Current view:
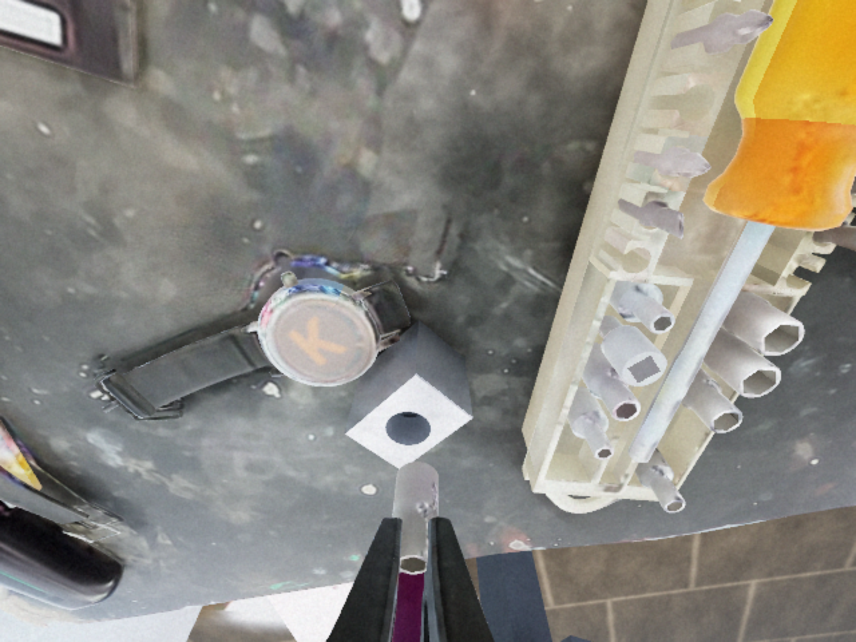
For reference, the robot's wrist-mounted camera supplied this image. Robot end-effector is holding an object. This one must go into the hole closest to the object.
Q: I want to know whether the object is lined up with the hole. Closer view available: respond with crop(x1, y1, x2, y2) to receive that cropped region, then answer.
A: crop(300, 330, 550, 580)
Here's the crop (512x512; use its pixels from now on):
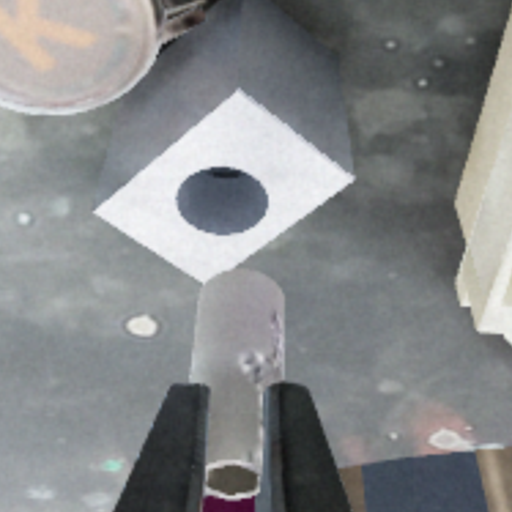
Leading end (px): (241, 296)
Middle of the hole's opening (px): (222, 201)
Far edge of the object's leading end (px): (239, 324)
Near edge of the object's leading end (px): (243, 266)
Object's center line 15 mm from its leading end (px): (236, 396)
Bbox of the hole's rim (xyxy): [175, 166, 268, 235]
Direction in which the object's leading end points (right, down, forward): [0.02, -0.48, 0.88]
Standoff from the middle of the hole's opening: 16 mm
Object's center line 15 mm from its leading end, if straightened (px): (237, 397)
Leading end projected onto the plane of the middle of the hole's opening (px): (244, 212)

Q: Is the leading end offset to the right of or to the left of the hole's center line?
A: Right

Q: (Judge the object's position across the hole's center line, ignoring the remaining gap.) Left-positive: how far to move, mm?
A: 4 mm

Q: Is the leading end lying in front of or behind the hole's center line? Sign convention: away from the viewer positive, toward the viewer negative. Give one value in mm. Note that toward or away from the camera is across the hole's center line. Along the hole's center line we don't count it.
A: 2

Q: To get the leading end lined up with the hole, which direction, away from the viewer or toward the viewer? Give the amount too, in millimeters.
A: 2 mm toward
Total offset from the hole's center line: 4 mm
